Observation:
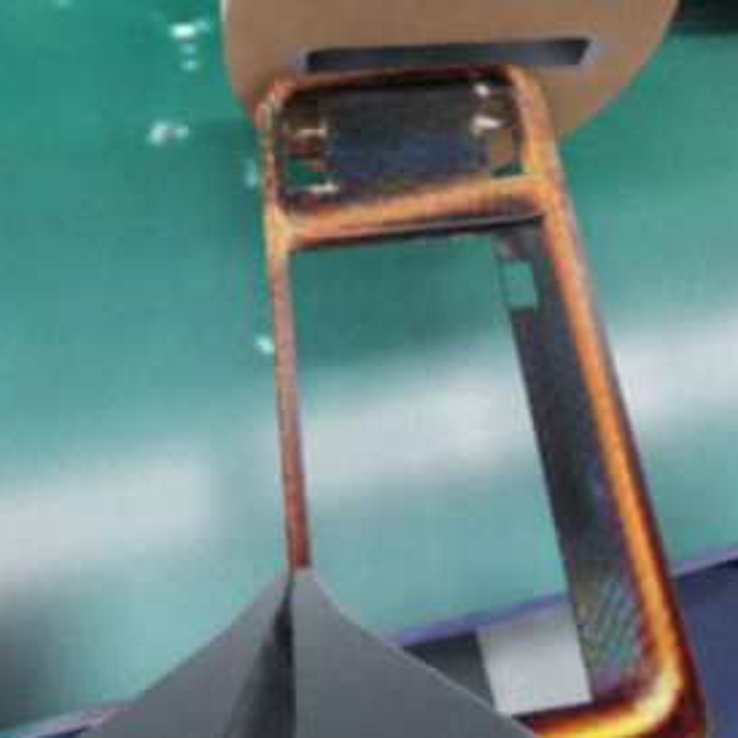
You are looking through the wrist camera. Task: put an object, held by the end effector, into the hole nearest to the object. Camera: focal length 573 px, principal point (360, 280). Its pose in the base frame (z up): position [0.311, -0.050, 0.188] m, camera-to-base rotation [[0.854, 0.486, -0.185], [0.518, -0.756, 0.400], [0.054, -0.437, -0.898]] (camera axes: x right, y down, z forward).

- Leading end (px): (395, 77)
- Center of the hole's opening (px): (449, 58)
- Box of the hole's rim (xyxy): [305, 36, 593, 79]
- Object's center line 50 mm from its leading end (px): (422, 235)
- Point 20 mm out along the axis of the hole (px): (464, 112)
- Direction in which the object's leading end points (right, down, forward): [-0.12, -0.93, 0.34]
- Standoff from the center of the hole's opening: 0.0006 m
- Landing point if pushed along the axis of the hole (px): (395, 75)
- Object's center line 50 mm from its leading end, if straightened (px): (426, 226)
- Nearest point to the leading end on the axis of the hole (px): (450, 59)
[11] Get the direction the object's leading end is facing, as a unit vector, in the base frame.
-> [-0.62, 0.78, 0.10]
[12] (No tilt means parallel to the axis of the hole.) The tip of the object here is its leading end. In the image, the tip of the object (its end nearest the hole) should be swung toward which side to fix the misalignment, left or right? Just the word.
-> left
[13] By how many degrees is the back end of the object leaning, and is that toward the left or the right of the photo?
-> 2°, toward the left.
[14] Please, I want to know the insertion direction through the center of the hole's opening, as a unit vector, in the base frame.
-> [-0.62, 0.78, 0.00]
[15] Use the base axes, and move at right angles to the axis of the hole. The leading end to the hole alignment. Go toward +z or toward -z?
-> +z
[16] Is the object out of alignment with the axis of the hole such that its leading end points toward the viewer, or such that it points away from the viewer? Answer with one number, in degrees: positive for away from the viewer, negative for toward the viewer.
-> -5
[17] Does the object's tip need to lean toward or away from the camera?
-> It needs to lean away from the camera.
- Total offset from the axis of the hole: 0.0159 m
